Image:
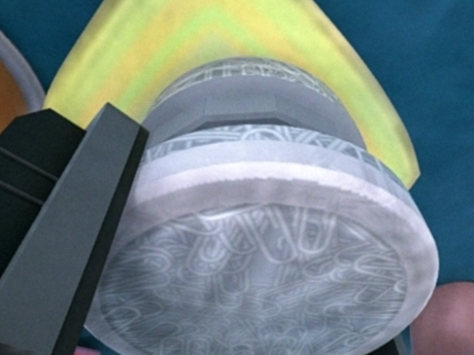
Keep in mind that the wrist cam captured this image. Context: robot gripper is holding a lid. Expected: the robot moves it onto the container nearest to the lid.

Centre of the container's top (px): x=250, y=212
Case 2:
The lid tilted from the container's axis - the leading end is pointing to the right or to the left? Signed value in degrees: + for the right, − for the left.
-1
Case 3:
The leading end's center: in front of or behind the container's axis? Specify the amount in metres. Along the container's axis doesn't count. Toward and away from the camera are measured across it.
In front, 0.0058 m
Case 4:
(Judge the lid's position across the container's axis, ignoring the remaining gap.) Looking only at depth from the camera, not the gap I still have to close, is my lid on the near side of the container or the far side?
It's on the near side.
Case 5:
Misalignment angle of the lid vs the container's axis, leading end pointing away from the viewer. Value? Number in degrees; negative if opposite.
1
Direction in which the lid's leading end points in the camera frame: [-0.06, -0.68, 0.73]
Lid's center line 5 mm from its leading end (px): x=256, y=288
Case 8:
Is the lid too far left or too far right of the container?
right
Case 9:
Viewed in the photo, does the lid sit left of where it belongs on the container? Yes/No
No
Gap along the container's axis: 0.0209 m
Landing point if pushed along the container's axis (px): x=253, y=194
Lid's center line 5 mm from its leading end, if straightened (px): x=256, y=288
